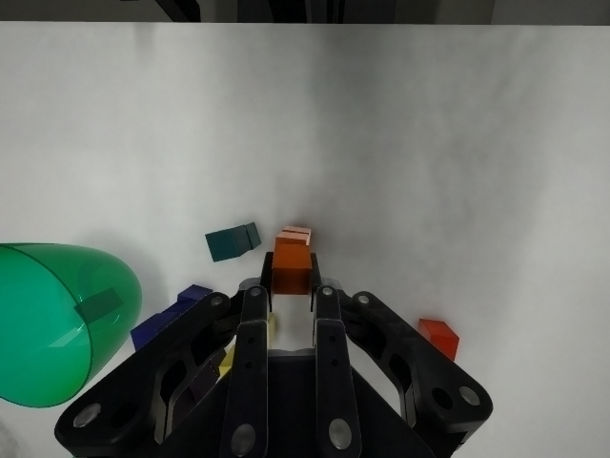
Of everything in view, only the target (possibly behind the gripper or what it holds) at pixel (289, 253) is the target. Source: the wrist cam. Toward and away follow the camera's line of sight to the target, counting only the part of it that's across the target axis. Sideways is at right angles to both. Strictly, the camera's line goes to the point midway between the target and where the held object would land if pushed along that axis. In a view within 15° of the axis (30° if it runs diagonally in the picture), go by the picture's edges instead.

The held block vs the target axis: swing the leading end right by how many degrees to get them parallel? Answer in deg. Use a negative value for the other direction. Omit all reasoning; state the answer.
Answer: 19
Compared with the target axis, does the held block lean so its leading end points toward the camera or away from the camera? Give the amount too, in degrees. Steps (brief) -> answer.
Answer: Leading end at [291, 257]
20 mm back along its center line: [291, 276]
If it were straight, that would be at [286, 266]
The difference has a component of 7.2 px away from the camera
At about 1.38 px/mm, that's 7.2 / 1.38 = 5.2 mm
Its back end leans asin(5.2 / 20) = 15° that way, so its leading end points toward the camera
Final answer: Toward, 15°
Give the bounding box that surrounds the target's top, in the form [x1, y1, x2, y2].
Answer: [273, 236, 306, 270]
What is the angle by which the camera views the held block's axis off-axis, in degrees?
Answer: 40°
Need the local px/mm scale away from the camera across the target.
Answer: 1.2
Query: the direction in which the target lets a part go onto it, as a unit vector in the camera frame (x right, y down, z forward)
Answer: [0.10, -0.15, 0.98]
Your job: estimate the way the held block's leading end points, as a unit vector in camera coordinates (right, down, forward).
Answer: [-0.05, -0.53, 0.85]
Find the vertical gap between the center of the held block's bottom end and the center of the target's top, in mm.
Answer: 9.4 mm
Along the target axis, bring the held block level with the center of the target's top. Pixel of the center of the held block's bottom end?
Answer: [293, 253]
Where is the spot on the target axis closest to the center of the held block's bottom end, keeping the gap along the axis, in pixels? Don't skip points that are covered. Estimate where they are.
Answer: [287, 257]
